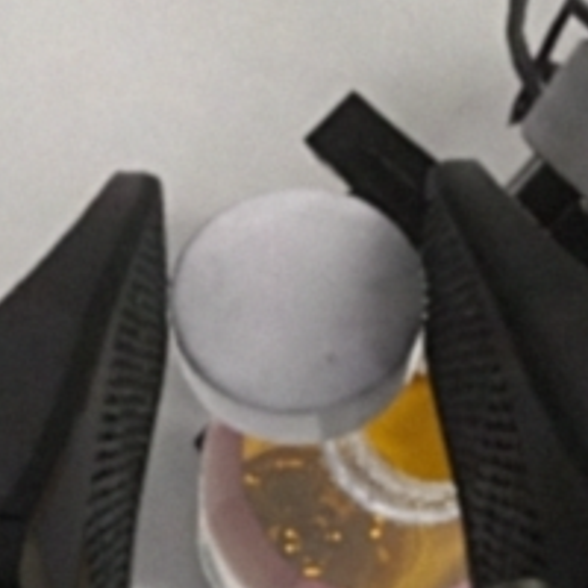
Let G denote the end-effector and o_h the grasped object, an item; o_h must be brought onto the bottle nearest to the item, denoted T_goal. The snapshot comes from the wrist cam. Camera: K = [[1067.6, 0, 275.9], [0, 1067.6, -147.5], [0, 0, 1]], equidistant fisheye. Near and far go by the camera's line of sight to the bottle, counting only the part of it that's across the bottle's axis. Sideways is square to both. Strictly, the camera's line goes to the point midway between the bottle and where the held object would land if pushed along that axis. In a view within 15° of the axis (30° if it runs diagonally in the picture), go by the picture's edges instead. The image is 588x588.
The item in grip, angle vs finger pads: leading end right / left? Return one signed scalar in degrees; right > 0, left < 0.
1
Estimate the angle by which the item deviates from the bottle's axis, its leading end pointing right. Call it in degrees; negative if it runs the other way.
9
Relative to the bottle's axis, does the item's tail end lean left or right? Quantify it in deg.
left, 9 degrees
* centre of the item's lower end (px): [298, 333]
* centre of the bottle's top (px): [439, 407]
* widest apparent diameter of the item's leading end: 241 px
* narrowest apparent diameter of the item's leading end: 213 px
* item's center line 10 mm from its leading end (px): [296, 300]
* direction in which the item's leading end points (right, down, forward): [0.04, 0.76, 0.65]
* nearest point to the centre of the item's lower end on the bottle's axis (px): [458, 388]
